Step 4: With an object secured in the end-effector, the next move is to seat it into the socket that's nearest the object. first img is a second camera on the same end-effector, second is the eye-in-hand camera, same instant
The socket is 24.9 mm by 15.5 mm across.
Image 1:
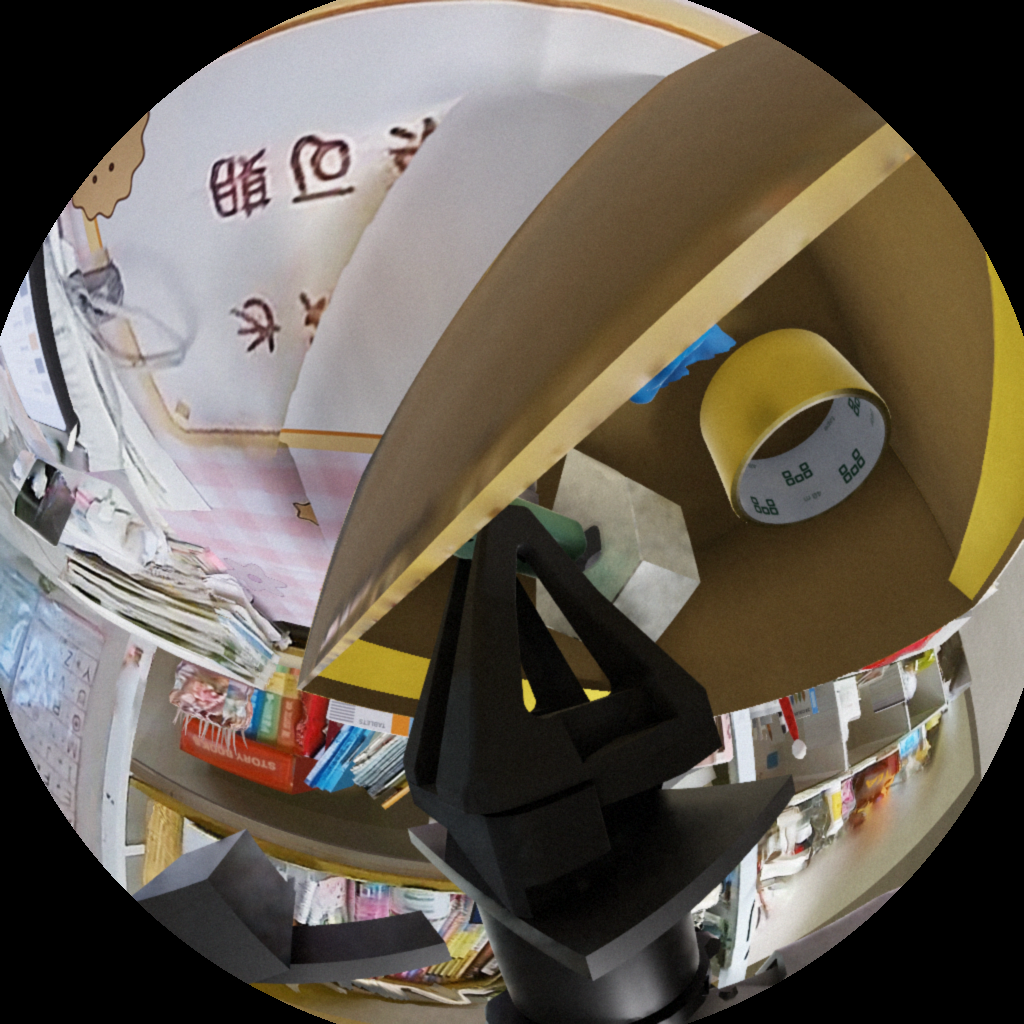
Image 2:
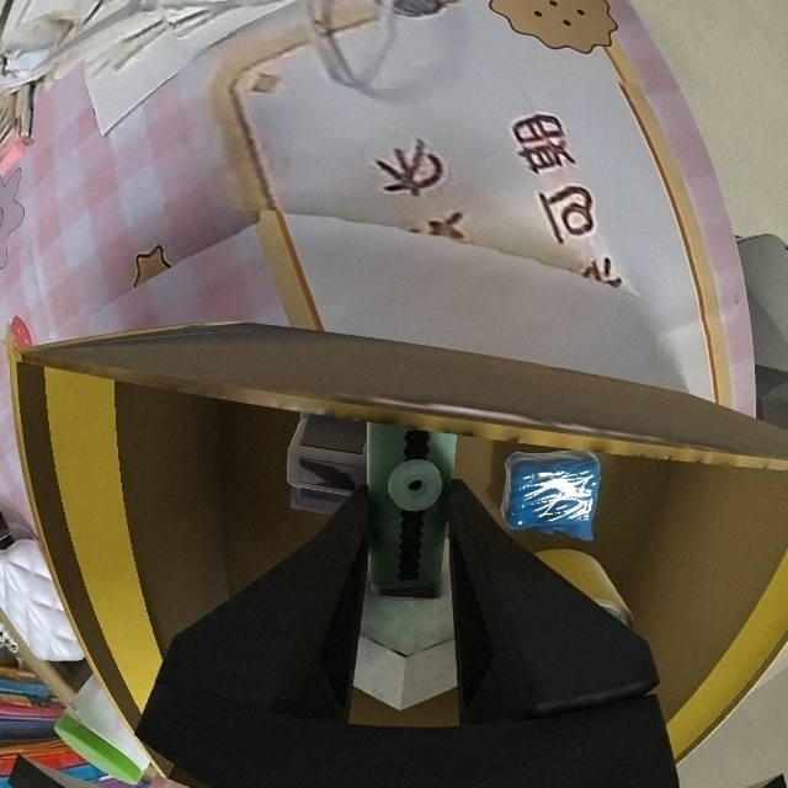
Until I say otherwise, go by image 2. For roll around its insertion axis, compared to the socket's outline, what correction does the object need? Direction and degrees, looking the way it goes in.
Clockwise 12°
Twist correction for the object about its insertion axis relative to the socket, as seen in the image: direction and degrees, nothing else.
clockwise 12°
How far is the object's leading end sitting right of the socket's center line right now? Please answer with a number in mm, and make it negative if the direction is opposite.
-1.7
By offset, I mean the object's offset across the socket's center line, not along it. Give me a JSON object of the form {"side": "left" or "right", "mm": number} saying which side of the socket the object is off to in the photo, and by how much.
{"side": "left", "mm": 1.7}
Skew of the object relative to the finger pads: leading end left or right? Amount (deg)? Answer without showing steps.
2° left
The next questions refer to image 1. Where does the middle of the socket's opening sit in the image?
(578, 555)
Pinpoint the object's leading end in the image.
(571, 554)
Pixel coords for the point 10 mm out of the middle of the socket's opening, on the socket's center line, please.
(555, 547)
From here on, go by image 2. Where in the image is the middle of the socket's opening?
(408, 583)
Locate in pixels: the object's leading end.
(403, 578)
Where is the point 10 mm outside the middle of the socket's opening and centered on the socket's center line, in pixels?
(409, 561)
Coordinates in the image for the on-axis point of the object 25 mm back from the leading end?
(407, 517)
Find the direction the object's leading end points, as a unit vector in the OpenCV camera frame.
[-0.04, 0.98, 0.22]
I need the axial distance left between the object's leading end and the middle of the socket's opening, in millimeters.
2.0
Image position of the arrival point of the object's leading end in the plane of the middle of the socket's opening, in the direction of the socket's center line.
(402, 582)
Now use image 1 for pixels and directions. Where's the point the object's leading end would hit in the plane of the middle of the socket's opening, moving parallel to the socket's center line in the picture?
(575, 556)
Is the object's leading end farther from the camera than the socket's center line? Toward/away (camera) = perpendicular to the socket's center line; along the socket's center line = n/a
Yes
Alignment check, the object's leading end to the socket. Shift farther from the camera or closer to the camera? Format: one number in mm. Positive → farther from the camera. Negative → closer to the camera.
-1.6
